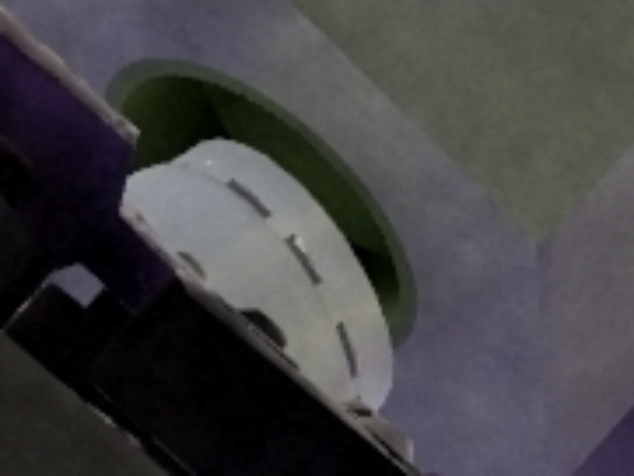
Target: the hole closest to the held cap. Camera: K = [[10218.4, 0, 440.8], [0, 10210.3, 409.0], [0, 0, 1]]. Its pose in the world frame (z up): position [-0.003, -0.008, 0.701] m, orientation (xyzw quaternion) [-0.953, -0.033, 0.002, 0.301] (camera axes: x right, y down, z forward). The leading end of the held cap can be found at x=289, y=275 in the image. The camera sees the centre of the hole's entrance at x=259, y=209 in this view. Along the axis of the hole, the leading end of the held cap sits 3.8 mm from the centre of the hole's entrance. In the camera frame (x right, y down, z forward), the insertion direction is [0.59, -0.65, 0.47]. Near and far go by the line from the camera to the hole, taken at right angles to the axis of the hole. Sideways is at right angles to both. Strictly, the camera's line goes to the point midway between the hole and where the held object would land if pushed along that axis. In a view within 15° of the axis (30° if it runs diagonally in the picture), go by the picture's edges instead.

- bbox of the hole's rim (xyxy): [121, 75, 398, 341]
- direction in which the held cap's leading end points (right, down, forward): [0.75, -0.51, 0.42]
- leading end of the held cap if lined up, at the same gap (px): x=223, y=247
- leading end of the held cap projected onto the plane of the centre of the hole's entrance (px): x=325, y=237
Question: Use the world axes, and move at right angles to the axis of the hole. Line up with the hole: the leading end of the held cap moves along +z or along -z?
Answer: -z
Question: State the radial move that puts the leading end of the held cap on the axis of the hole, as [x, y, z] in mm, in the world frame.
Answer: [-4.5, 2.9, -1.4]
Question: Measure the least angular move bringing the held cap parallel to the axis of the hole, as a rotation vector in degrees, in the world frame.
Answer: [2, -1, 12]
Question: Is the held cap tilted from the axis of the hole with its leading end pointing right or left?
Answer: right
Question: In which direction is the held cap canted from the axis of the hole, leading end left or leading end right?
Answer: right
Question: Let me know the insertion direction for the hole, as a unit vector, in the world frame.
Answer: [0.54, 0.84, 0.00]
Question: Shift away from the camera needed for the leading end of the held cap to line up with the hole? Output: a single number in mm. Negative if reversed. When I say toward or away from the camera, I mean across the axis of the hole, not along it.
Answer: 3.4
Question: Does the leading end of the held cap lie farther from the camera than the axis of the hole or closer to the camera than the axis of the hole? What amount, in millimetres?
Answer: 3.4 mm closer
